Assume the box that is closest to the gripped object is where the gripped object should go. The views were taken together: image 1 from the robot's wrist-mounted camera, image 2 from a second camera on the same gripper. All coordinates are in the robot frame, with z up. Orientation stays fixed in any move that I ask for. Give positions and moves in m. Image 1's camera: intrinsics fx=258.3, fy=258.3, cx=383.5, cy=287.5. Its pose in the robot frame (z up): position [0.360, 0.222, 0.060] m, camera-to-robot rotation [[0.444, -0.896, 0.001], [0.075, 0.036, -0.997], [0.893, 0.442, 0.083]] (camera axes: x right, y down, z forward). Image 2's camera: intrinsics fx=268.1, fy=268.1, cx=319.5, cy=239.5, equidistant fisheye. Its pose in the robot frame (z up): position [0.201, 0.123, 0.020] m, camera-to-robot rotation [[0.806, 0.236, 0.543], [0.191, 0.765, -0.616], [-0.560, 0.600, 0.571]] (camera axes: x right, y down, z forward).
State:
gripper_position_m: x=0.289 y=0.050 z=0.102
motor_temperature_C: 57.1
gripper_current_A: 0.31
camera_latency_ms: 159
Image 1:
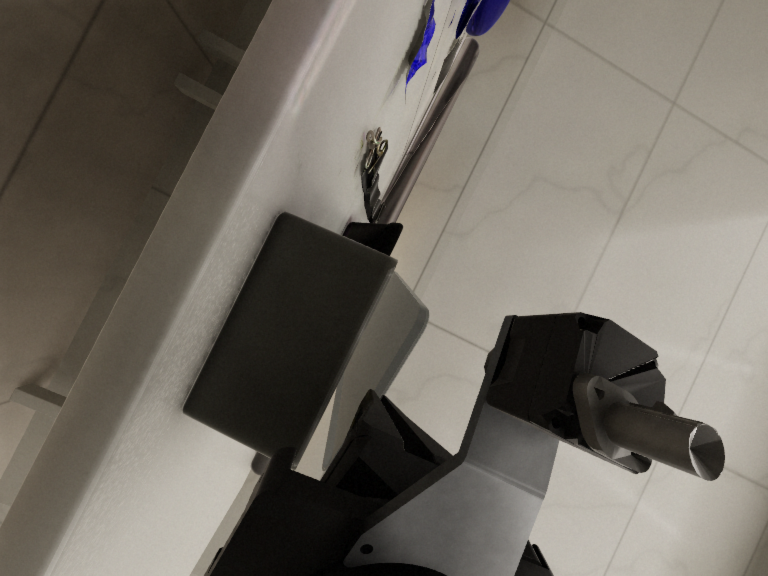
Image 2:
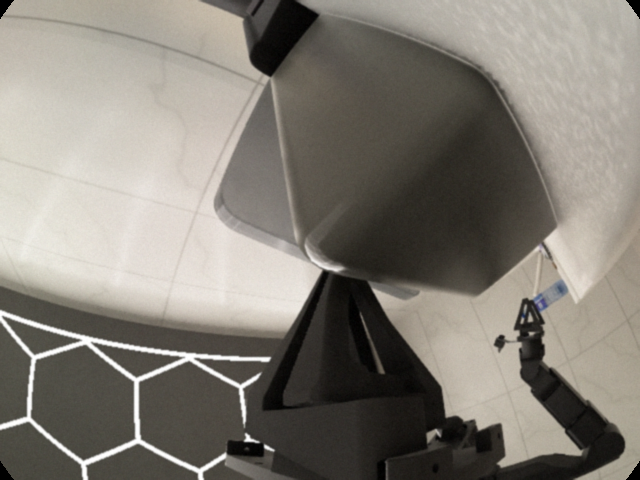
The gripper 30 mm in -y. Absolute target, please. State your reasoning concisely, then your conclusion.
Now at x=0.289 y=0.050 z=0.102
Move by x=0.000 y=-0.030 z=0.000
x: 0.289 + 0.000 = 0.289
y: 0.050 - 0.030 = 0.020
z: 0.102 + 0.000 = 0.102
Answer: x=0.289 y=0.020 z=0.102
